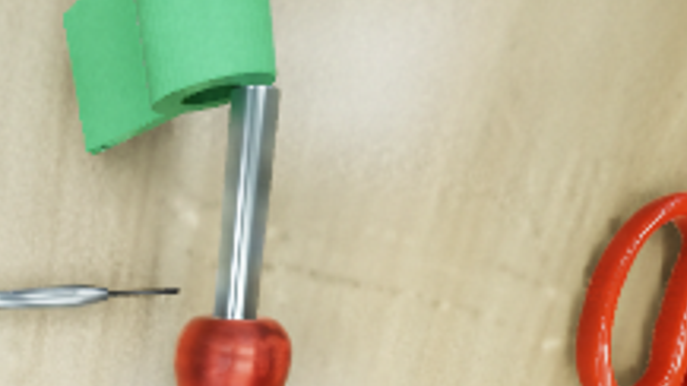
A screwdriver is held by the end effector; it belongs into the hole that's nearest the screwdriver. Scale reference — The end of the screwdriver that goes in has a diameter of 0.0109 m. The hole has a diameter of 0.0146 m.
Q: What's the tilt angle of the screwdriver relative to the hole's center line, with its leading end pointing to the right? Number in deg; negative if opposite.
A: 12
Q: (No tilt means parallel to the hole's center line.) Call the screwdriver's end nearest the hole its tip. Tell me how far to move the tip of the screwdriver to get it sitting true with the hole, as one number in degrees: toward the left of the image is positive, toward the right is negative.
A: 12°
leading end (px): x=255, y=89
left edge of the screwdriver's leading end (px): x=230, y=90
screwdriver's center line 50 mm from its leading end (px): x=235, y=321
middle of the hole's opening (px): x=212, y=94
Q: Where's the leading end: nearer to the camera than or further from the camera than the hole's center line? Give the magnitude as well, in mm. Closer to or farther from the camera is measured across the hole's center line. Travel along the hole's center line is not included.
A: Unclear from this view: somewhere between 11.0 mm nearer and 3.0 mm further. I'd look again from closer, or from another side.
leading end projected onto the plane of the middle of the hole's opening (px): x=254, y=79
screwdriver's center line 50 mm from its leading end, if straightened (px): x=279, y=318
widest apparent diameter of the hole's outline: 66 px
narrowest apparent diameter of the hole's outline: 14 px
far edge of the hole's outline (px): x=214, y=101
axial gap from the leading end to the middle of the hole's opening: 2.1 mm
